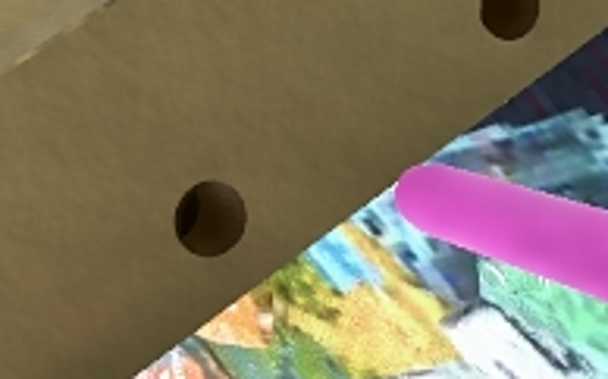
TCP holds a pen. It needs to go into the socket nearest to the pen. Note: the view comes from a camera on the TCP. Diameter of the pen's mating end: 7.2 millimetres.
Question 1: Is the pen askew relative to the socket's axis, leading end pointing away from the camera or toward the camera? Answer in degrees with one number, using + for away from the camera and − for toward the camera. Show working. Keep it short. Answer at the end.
If it were straight, the pen would be seen about 27° from end-on
It's seen about 22° from end-on
Its back end leans 27 - 22 = 5° toward the camera, so its leading end points away from the camera
Answer: 5

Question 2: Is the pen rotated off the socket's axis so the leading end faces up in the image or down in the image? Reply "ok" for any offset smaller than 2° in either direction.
Up

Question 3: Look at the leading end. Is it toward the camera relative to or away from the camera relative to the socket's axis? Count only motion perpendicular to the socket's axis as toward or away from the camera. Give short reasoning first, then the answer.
Leading end at (421, 194), socket at (210, 218)
Gap along the axis ≈ 31.1 mm
Pushed straight in, it lands at (304, 174)
Its miss has a component of 81.8 px away from the camera
Scale that way ≈ 8.02 px/mm
Offset = 81.8 / 8.02 = 10.2 mm
Answer: Away

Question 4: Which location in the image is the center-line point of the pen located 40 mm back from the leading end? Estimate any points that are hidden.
(591, 249)

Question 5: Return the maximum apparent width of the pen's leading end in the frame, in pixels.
63 px

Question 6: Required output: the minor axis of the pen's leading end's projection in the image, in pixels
57 px

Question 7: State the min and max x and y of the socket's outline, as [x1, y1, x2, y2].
[174, 180, 246, 257]

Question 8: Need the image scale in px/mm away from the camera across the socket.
8.2

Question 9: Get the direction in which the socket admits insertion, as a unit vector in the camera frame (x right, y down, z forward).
[-0.47, 0.08, 0.88]

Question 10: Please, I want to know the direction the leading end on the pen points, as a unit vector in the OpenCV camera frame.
[-0.39, 0.04, 0.92]
